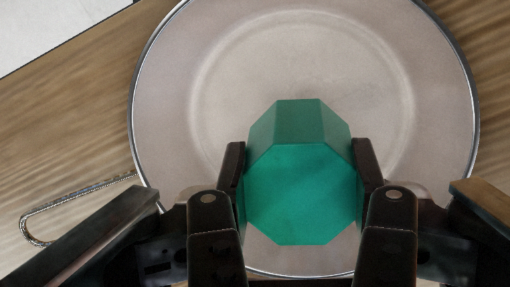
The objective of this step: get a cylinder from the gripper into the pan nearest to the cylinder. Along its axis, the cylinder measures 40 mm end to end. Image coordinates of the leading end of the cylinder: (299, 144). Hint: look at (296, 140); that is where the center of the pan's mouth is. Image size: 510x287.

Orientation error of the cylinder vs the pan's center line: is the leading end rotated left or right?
Left

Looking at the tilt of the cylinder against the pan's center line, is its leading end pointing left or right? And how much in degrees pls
Left, 3 degrees

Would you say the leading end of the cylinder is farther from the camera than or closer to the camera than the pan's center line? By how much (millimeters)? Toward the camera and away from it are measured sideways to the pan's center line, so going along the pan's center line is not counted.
Closer, 0.6 mm

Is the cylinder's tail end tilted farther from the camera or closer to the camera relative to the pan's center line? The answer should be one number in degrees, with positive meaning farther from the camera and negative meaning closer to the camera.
-1

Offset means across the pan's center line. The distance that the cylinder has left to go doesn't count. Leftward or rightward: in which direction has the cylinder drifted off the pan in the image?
Rightward

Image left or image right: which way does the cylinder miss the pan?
Image right
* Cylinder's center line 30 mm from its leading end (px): (300, 182)
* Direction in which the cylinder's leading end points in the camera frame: [0.07, -0.42, 0.91]
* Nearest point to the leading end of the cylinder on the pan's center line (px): (295, 145)
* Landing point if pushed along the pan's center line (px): (299, 139)
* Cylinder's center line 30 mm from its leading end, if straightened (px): (295, 182)
